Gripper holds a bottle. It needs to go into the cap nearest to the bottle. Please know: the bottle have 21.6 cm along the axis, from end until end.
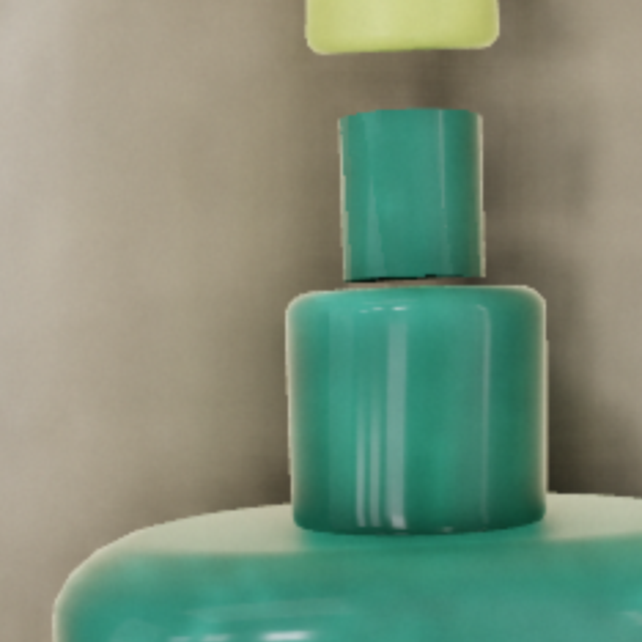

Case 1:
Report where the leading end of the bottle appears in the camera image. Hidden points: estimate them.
(409, 117)
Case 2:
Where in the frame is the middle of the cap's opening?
(403, 49)
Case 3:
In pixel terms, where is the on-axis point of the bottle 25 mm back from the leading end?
(420, 514)
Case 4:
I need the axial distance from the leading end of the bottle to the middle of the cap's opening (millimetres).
4.3 mm
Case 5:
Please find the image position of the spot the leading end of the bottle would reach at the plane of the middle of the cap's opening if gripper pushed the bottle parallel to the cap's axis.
(408, 49)
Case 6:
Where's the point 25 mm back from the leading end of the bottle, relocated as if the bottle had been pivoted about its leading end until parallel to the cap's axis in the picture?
(421, 497)
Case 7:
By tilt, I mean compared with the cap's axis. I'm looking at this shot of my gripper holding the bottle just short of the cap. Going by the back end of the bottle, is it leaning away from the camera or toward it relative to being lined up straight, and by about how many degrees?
Toward the camera, 10.6°
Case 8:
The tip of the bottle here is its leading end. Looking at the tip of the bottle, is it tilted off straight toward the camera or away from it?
Away
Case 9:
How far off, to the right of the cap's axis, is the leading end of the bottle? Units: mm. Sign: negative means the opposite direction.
0.3
